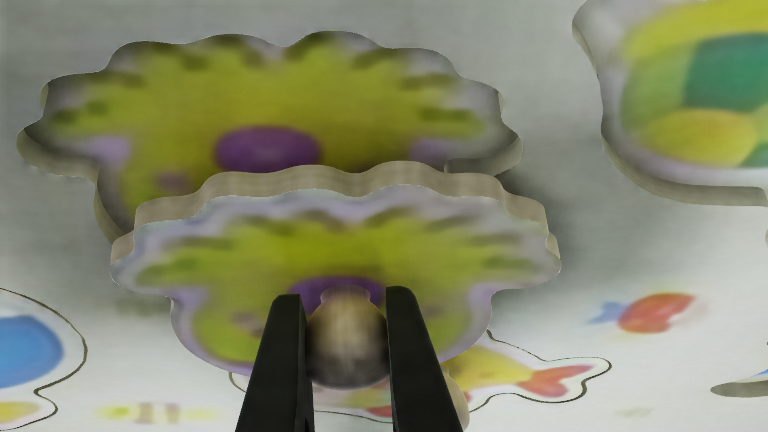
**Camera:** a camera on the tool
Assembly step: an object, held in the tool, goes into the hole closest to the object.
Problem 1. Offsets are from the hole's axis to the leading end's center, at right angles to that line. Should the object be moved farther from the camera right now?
No

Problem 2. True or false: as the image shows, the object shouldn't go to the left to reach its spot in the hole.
False

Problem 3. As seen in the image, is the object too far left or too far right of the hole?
Too far right

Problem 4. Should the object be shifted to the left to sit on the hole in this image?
Yes
